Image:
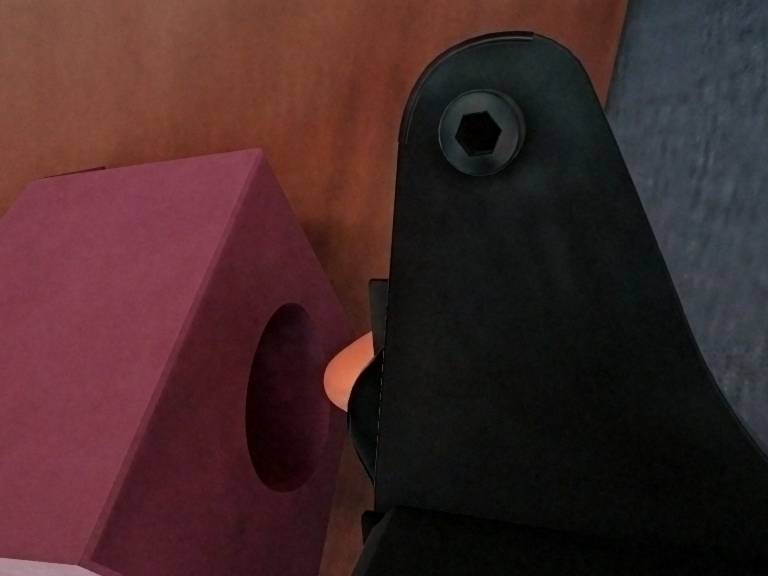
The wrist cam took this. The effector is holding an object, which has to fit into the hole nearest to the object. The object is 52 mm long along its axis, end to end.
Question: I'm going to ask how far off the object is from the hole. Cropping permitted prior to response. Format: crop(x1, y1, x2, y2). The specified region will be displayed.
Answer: crop(110, 186, 500, 576)
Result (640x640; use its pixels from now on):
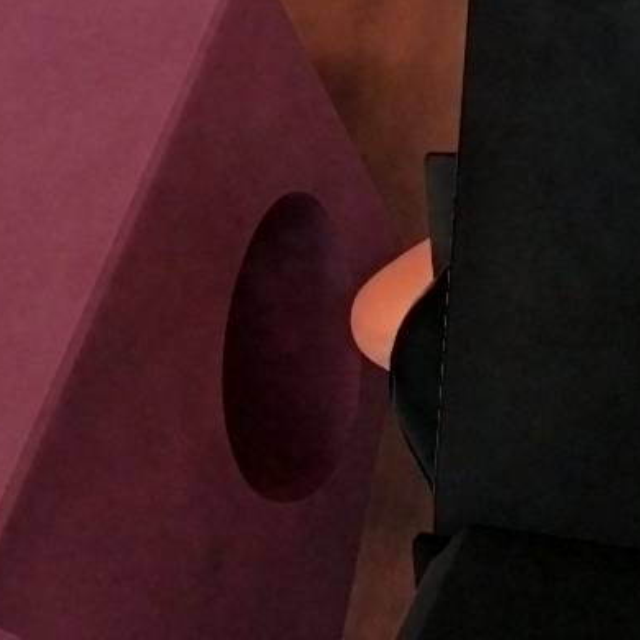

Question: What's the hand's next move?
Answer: Swing the object's back end 4.7° down in the image and 14.6° closer to the camera, pivoting on its leading end. Shift the object 2.8 mm down in the image and 1.8 mm farther from the camera. Then guide it straight in.

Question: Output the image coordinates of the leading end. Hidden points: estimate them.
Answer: x=351, y=323

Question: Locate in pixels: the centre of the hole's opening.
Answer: x=302, y=348

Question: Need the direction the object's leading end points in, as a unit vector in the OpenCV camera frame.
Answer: [-1.00, 0.09, 0.02]

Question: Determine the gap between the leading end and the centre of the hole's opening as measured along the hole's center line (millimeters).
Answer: 6.8 mm

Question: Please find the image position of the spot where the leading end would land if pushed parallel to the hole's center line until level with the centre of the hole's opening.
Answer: x=296, y=323

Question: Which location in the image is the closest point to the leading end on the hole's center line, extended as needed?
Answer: x=357, y=348
